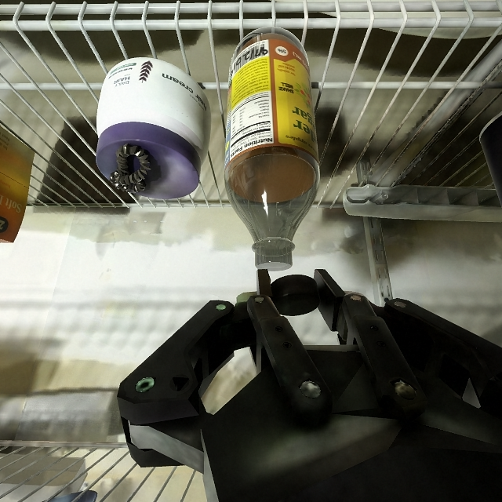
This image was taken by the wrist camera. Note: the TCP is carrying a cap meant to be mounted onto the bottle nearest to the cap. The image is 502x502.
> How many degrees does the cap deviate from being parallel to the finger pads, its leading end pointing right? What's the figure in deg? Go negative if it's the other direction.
0
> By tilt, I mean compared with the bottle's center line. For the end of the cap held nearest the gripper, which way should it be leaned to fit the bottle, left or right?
left
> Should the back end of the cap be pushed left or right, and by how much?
Left, 5°
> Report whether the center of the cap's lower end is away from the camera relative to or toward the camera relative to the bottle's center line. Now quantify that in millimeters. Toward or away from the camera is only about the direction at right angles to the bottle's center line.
Hard to tell from this view: somewhere between 3.0 mm toward and 7.0 mm away. I'd look again from closer, or from another side.
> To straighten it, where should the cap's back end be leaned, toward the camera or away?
It should be leaned away from the camera.
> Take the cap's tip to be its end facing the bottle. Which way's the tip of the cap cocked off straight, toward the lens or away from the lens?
Away
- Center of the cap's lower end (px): (292, 287)
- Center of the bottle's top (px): (273, 267)
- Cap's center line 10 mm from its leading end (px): (294, 301)
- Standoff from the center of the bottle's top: 13.9 mm
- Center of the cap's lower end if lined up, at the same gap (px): (273, 288)
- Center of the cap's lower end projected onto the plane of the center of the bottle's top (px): (291, 266)
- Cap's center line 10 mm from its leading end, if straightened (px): (293, 303)
